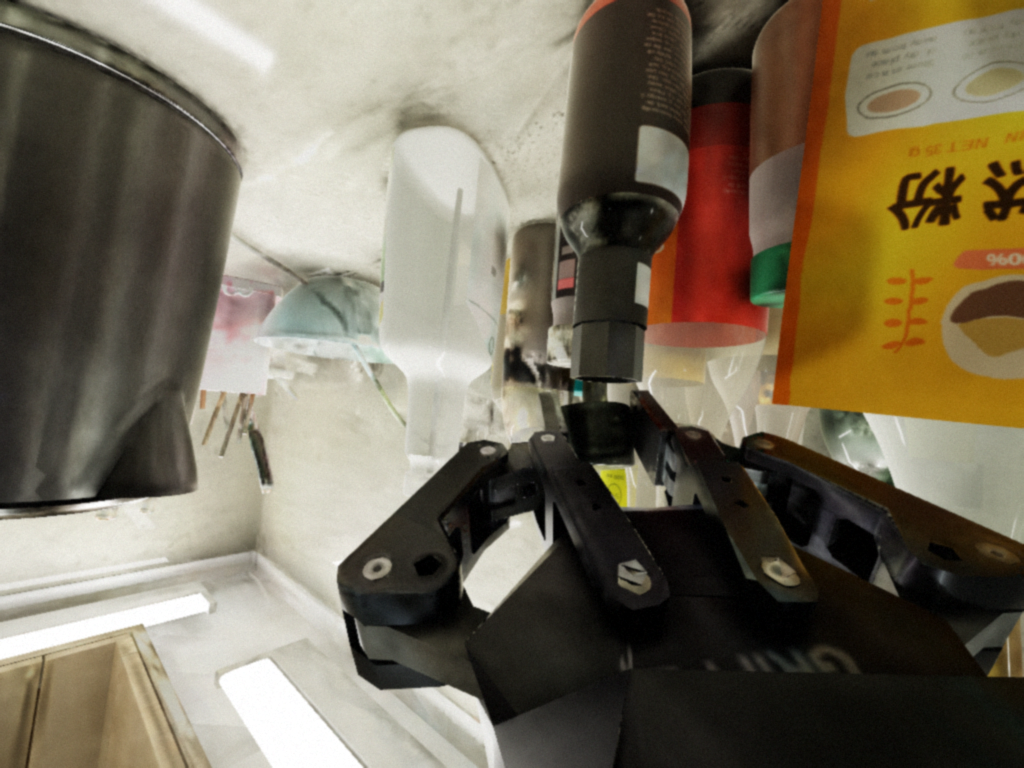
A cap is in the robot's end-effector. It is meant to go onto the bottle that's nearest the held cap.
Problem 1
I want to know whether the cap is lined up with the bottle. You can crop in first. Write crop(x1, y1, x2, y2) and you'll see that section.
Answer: crop(500, 350, 670, 520)
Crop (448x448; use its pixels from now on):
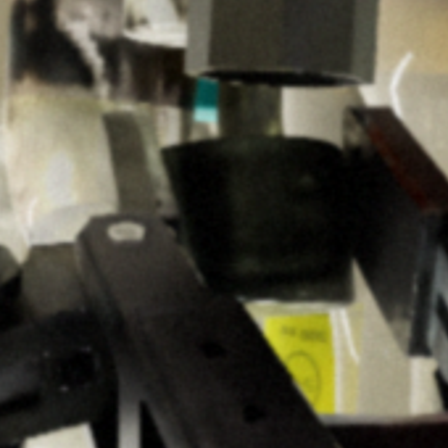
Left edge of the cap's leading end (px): (131, 165)
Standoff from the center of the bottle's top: 12.5 mm
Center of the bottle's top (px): (277, 78)
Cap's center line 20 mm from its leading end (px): (247, 283)
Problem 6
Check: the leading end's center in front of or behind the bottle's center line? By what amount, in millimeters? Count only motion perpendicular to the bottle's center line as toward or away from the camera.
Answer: Unclear from this view: somewhere between 2.0 mm behind and 18.0 mm behind. A closer look or another angle would help.
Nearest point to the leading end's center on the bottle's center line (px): (272, 159)
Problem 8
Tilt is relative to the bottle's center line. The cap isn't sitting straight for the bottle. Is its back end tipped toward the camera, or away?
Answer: Toward
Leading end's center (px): (236, 158)
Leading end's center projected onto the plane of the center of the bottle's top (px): (241, 81)
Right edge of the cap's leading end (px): (344, 150)
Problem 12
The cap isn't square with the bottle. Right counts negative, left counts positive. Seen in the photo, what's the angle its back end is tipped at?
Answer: -8°
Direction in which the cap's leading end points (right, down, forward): [-0.03, -0.96, 0.27]
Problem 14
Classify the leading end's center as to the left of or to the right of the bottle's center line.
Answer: Left
